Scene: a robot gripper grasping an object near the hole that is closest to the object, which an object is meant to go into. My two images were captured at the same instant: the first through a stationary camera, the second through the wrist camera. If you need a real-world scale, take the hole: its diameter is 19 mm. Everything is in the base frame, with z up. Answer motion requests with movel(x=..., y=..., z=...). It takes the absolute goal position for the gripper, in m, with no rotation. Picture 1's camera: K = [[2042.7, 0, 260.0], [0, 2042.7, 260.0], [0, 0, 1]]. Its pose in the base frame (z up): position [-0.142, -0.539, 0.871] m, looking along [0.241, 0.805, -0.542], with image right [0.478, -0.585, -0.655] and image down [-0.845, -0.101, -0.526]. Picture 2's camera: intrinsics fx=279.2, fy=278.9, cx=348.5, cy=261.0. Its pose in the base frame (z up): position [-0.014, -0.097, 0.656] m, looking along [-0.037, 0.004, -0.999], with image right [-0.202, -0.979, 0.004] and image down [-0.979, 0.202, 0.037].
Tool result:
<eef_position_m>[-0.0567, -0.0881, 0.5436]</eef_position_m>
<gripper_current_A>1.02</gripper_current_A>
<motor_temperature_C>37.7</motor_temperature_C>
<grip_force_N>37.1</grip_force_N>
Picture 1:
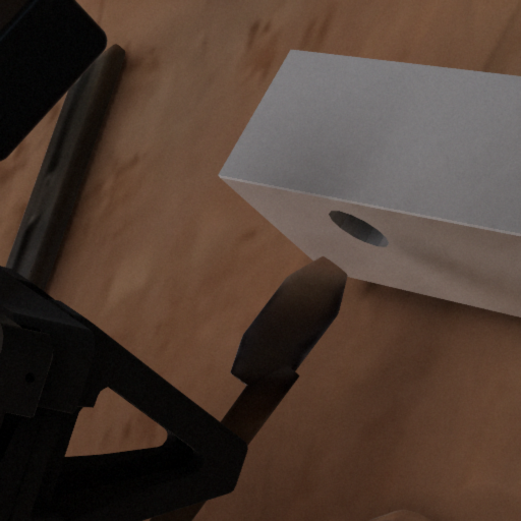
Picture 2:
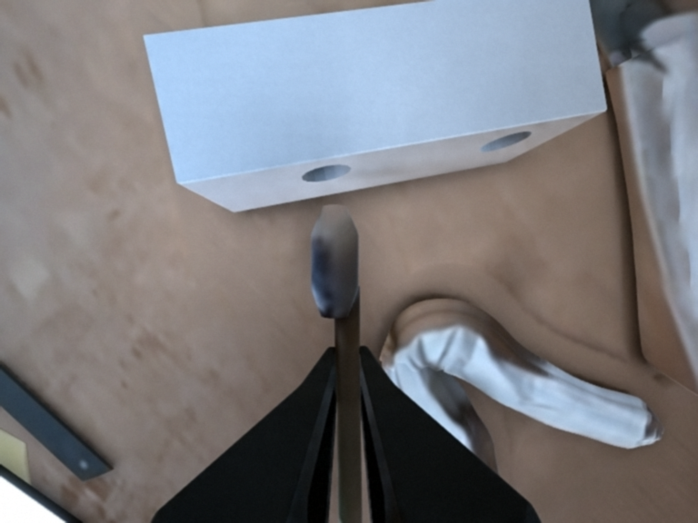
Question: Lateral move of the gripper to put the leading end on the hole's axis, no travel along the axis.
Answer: movel(x=-0.0567, y=-0.0875, z=0.5421)
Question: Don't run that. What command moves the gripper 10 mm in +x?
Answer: movel(x=-0.0467, y=-0.0881, z=0.5436)
